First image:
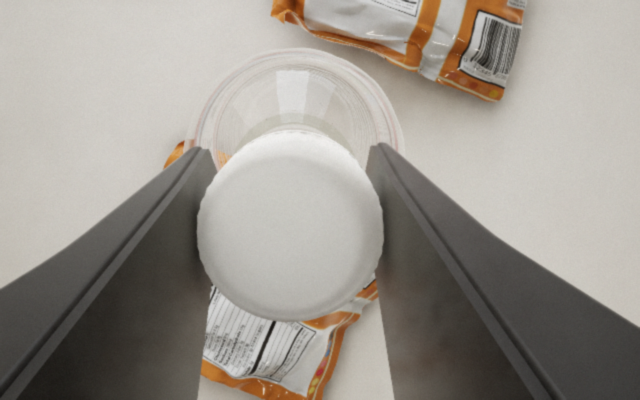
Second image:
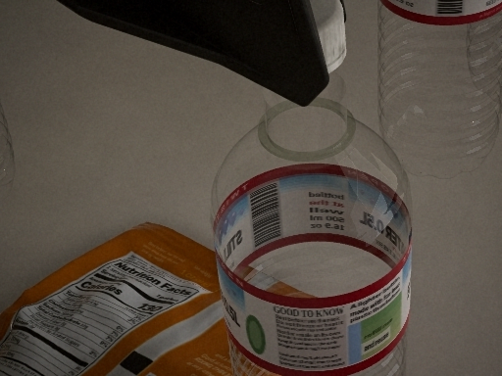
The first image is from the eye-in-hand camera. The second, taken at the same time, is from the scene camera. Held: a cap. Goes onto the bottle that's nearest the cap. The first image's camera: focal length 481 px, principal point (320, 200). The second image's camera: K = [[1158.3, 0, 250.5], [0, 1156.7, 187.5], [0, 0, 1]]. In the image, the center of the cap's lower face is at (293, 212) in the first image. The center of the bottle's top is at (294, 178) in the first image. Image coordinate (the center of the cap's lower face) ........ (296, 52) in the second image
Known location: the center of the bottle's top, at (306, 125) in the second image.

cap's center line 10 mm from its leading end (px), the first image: (291, 228)
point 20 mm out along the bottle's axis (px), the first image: (293, 195)
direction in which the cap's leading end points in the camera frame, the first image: [-0.04, -0.23, 0.97]
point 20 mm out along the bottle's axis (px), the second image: (303, 72)
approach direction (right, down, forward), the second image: [0.08, 0.74, 0.67]
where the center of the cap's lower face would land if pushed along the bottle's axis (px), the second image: (301, 125)
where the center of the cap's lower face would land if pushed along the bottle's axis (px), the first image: (294, 185)
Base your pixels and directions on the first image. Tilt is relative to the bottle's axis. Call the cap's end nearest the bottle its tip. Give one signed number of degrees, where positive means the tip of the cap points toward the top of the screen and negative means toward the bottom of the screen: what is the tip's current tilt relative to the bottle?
2
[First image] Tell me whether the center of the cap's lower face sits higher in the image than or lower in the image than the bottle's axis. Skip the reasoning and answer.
lower
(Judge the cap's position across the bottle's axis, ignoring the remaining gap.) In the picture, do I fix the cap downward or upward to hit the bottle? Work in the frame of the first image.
Fix it upward in the picture.
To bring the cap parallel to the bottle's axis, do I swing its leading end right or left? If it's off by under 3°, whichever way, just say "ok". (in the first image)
ok
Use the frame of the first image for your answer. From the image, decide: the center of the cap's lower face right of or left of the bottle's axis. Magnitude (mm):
0.0 mm
